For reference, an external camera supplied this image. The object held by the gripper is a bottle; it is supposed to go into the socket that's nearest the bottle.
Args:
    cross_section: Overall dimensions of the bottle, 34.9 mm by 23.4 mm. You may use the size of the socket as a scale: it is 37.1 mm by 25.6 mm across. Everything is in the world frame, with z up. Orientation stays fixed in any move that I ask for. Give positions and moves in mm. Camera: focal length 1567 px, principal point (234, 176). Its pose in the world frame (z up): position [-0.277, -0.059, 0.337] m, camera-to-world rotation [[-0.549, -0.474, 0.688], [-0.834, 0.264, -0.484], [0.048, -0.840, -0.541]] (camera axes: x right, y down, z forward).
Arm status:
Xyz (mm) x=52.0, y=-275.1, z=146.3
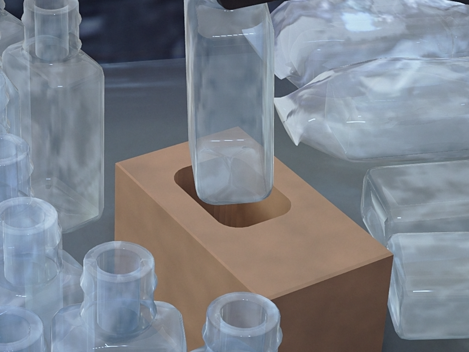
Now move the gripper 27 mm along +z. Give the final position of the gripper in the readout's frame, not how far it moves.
x=52.0, y=-275.1, z=173.3
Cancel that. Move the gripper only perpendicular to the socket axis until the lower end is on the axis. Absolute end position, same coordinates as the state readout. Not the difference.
x=50.4, y=-274.9, z=146.3
